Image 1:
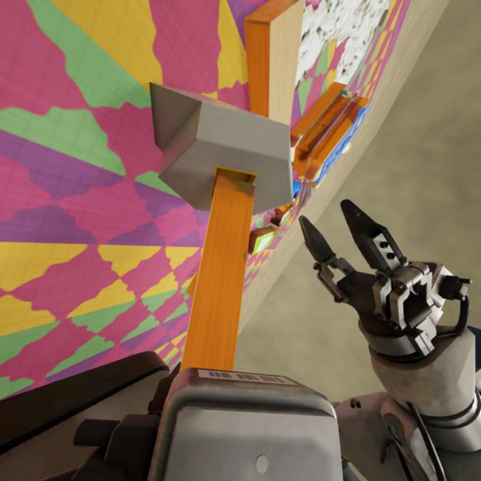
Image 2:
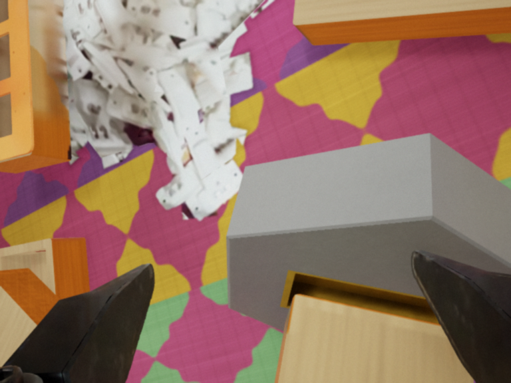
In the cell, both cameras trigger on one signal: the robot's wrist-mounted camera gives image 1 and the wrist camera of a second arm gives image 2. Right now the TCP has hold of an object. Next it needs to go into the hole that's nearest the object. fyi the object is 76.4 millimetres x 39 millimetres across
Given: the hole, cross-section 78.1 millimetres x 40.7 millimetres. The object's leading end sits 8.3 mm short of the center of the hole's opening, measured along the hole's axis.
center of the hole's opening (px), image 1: (230, 191)
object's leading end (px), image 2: (370, 323)
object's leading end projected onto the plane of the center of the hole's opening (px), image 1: (230, 191)
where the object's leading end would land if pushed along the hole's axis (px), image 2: (371, 307)
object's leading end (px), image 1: (230, 197)
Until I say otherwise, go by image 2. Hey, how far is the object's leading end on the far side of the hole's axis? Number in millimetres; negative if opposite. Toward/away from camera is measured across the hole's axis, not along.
-0.7
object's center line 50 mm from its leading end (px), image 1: (223, 237)
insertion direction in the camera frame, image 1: [0.07, -0.96, 0.28]
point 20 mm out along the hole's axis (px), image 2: (369, 349)
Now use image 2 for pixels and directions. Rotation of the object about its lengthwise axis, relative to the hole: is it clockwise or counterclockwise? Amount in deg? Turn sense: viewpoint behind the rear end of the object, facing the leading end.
0°
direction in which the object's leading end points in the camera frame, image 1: [0.13, -0.95, 0.30]
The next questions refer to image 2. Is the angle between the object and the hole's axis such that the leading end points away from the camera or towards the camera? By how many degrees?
towards, 3°
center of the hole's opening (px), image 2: (371, 307)
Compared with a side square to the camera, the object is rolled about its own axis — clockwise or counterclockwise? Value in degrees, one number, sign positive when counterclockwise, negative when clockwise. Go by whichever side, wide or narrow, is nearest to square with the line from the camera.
-12
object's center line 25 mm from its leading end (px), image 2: (365, 379)
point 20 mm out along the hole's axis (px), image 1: (228, 206)
